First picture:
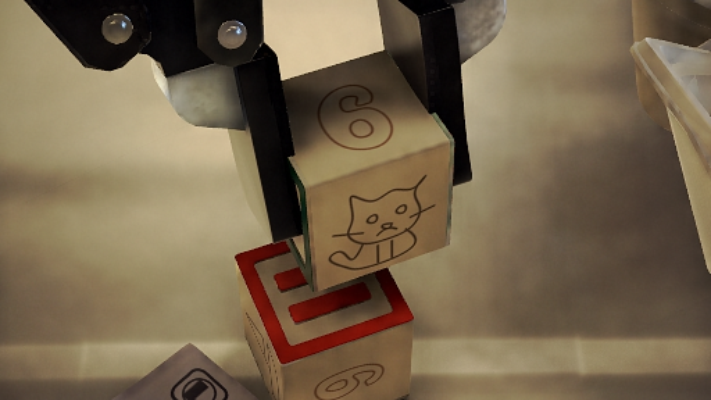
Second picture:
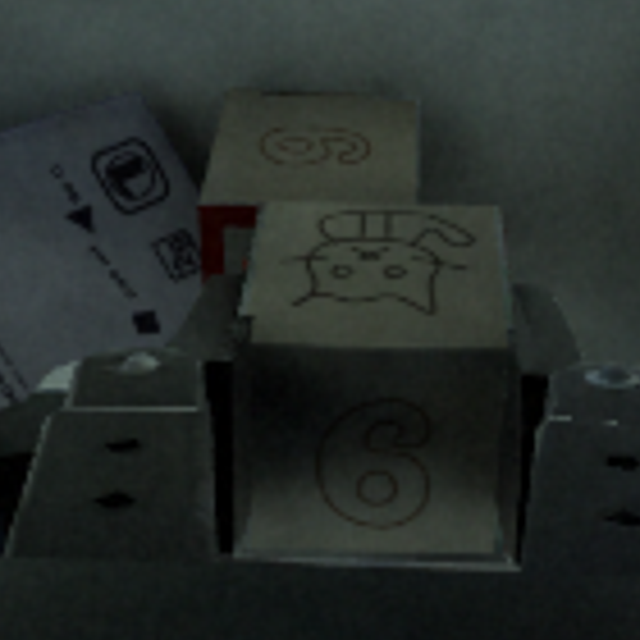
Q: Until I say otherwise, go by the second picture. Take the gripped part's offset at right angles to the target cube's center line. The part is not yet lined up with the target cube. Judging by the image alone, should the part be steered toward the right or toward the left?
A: Toward the left
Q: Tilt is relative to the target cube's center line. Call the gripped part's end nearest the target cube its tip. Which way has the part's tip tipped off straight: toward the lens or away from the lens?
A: Away from the lens, by 4°.
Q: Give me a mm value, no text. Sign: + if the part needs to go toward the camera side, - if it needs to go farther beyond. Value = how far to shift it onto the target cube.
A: -7.5
